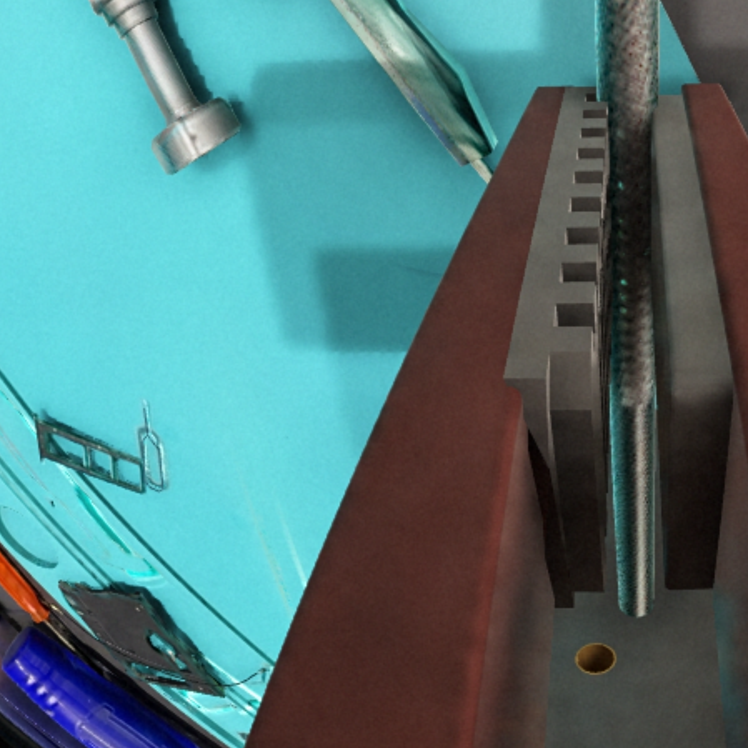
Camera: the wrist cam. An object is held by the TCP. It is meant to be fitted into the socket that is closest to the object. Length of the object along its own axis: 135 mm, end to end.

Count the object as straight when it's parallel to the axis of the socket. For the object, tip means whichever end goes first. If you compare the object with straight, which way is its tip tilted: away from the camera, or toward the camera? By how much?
Away from the camera, 5.7 degrees
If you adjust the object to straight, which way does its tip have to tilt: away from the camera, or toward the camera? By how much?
Toward the camera, 5.7 degrees
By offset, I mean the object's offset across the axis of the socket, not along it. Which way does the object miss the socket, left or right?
right
